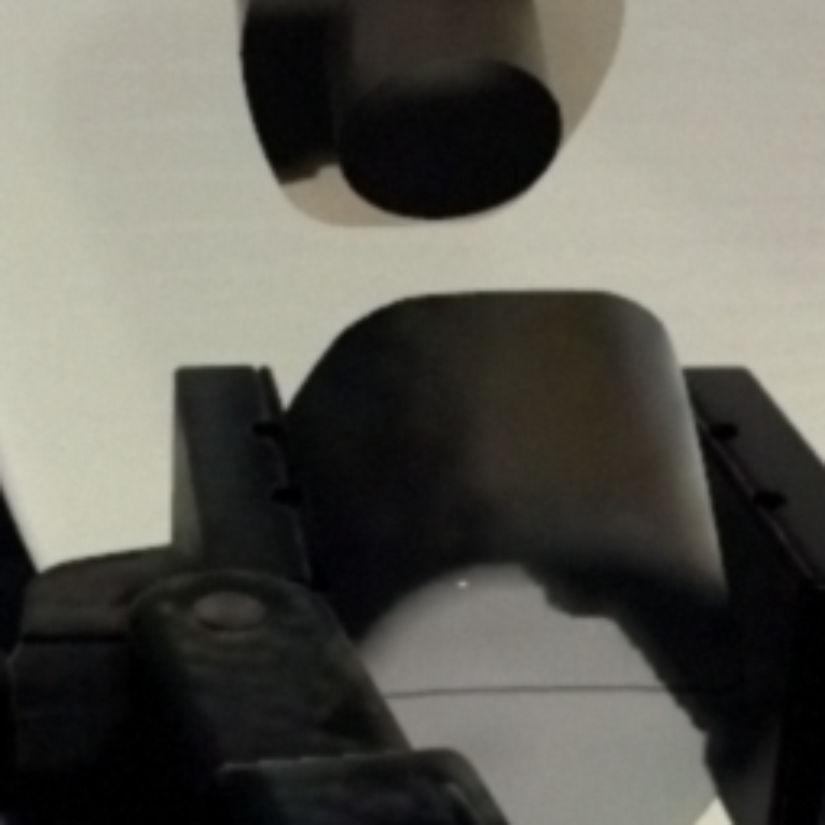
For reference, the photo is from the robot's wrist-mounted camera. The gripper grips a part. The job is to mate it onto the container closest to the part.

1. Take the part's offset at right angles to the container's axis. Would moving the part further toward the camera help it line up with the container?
Yes
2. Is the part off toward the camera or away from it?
away
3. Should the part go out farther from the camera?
No
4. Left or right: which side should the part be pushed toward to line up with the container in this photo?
right
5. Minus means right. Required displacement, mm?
-3.3 mm
